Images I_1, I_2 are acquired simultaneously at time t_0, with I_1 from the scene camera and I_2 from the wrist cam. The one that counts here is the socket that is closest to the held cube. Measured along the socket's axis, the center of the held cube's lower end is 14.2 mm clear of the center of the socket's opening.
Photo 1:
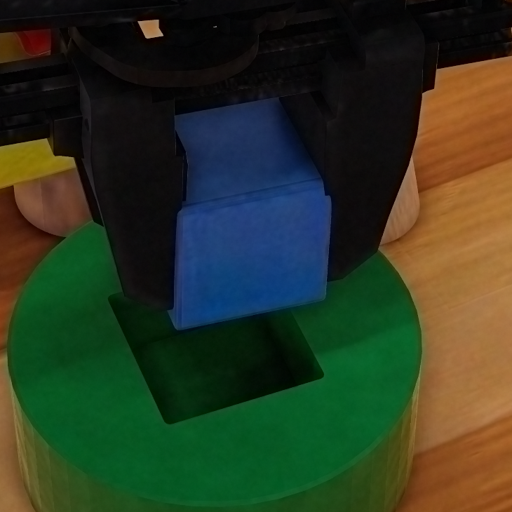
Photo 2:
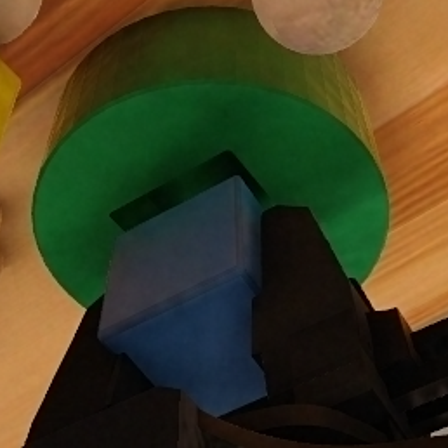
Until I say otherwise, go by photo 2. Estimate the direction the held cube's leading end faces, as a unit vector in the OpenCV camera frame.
[-0.04, -0.50, 0.87]
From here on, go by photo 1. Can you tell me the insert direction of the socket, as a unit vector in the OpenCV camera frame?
[0.01, 0.69, 0.72]
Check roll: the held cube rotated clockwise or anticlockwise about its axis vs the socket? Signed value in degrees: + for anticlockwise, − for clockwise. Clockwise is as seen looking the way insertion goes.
-3
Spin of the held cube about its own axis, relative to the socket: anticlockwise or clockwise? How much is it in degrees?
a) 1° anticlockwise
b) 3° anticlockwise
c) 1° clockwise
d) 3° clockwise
d
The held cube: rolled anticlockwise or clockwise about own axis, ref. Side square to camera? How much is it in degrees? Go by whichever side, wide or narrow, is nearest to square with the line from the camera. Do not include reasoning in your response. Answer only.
Anticlockwise, 19°
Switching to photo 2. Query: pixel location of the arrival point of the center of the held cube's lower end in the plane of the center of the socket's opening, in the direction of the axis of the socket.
(216, 211)
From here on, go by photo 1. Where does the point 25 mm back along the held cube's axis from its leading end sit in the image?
(228, 158)
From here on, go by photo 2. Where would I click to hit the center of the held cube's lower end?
(215, 258)
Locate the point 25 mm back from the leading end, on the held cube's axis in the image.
(215, 347)
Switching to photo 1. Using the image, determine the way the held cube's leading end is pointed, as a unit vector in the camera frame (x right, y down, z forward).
[-0.02, 0.76, 0.65]
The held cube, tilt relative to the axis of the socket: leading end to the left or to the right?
Left
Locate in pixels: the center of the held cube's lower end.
(225, 263)
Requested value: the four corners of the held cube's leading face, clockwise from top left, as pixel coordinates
(127, 225), (271, 197), (326, 302), (176, 334)
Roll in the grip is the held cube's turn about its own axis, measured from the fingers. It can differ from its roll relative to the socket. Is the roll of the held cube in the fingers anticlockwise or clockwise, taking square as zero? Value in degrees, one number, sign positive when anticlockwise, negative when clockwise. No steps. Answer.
1
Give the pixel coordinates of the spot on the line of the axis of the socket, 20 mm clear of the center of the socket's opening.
(213, 264)
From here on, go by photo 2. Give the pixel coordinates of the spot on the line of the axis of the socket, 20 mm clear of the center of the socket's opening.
(211, 299)
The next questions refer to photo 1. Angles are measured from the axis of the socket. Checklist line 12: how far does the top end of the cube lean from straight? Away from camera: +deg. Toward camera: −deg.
6°
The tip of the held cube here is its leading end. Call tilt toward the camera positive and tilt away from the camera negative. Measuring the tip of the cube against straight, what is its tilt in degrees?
+6°
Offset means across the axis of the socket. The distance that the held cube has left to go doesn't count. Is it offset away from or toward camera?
Away
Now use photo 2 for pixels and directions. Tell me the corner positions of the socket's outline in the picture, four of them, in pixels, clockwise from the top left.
(107, 214), (229, 148), (312, 248), (197, 303)
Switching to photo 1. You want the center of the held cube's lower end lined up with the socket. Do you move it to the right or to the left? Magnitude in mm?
Left, 2 mm
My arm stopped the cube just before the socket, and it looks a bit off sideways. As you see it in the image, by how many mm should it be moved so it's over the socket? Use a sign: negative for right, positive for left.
+2 mm
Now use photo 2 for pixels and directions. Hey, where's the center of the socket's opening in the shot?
(212, 231)
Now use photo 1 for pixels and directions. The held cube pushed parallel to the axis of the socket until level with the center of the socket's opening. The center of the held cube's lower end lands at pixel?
(225, 313)
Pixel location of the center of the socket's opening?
(214, 336)
